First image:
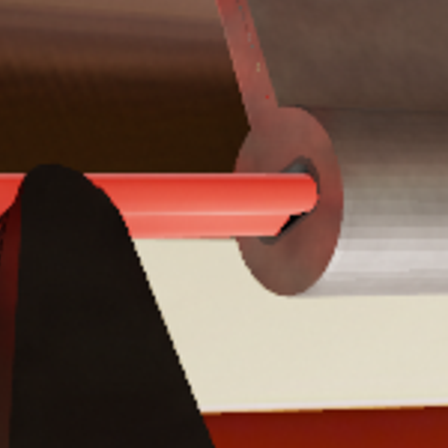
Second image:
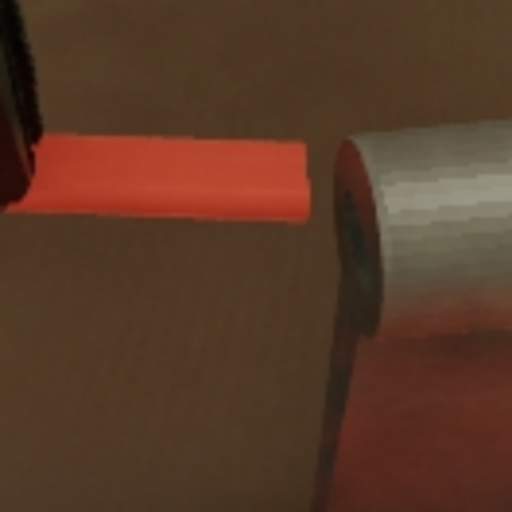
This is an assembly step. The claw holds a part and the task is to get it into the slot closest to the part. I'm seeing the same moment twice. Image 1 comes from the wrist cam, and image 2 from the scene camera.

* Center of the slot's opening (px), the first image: [285, 201]
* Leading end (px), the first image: [287, 205]
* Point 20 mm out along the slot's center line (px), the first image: [51, 199]
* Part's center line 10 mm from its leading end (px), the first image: [182, 206]
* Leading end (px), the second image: [304, 181]
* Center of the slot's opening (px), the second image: [356, 237]
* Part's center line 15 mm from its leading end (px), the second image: [93, 174]
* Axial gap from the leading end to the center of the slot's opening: 3.0 mm
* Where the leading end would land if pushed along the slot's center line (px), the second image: [347, 177]
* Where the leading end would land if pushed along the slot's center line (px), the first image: [320, 205]
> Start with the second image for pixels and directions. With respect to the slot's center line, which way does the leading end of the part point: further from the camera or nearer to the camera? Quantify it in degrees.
Nearer, 1°
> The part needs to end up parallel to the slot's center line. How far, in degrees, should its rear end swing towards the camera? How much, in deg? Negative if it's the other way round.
+1
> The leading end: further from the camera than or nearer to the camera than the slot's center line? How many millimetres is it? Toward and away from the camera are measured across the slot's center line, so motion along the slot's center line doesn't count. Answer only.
Further, 0.7 mm
